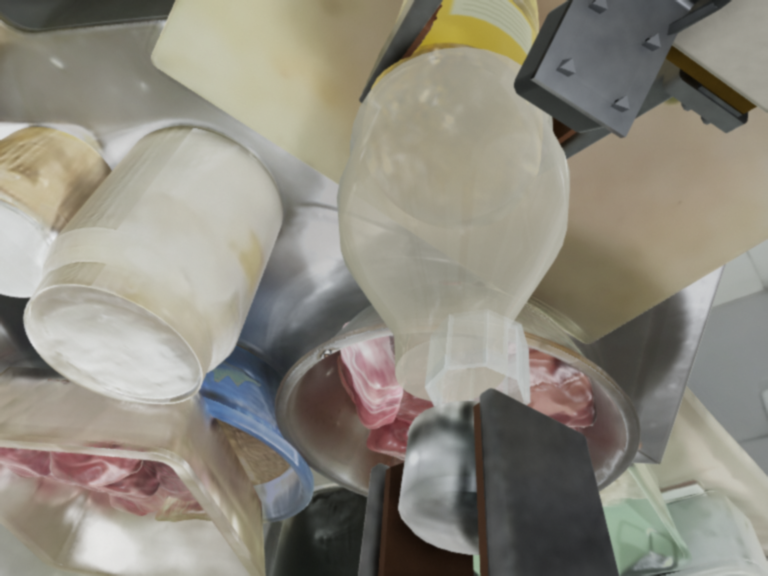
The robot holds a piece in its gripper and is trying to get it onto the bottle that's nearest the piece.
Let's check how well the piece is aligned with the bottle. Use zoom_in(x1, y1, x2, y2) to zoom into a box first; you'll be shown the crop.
zoom_in(370, 300, 640, 570)
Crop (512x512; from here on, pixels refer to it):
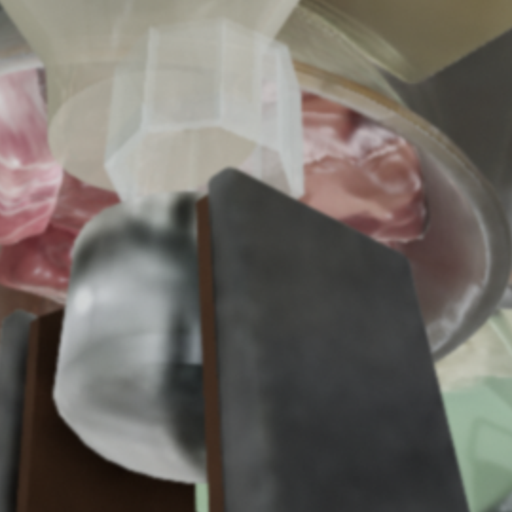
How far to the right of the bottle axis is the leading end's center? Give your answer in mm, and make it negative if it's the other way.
-0.5
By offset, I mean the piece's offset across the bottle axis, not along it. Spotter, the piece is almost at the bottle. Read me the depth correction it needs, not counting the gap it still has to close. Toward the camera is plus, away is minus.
+4.1 mm
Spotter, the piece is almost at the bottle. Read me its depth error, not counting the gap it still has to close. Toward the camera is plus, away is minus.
-4.1 mm
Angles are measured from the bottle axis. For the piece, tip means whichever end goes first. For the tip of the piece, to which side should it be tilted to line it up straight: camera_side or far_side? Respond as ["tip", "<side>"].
["tip", "camera_side"]
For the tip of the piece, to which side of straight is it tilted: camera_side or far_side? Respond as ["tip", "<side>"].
["tip", "far_side"]
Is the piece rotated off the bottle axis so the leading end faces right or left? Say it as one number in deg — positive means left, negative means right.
0
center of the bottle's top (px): (204, 180)
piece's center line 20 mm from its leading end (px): (188, 427)
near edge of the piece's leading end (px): (199, 191)
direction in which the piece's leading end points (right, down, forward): [0.14, -0.66, 0.73]
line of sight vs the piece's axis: 56 degrees
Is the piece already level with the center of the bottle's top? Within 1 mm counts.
no
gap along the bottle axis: 10.1 mm
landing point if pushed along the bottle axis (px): (199, 199)
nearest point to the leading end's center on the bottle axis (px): (201, 250)
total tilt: 2 degrees
